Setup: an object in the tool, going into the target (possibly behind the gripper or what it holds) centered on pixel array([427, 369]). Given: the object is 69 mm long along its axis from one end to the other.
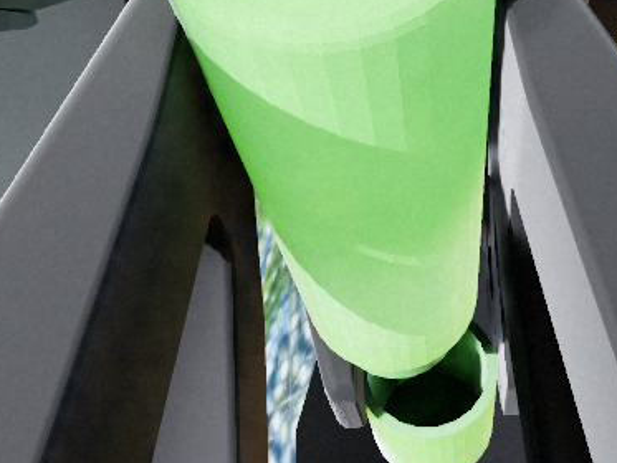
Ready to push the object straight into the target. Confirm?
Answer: No. Swing the object's back end 4° further from the camera, pivoting on its leading end. Shift the object 3 mm to the right and 2 mm nearer to the camera. Then slide it straight in.
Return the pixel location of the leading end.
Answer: (397,320)
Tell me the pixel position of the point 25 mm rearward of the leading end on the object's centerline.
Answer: (381,234)
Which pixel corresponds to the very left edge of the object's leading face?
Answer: (336,328)
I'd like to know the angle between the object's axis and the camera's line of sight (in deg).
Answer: 20°
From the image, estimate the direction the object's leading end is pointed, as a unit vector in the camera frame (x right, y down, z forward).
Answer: [0.03, 0.36, 0.93]
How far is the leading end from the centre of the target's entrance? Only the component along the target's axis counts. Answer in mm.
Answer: 13 mm
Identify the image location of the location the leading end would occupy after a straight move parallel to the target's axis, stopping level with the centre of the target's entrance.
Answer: (403,359)
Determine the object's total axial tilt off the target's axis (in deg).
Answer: 4°
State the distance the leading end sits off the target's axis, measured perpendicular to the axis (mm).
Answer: 4 mm
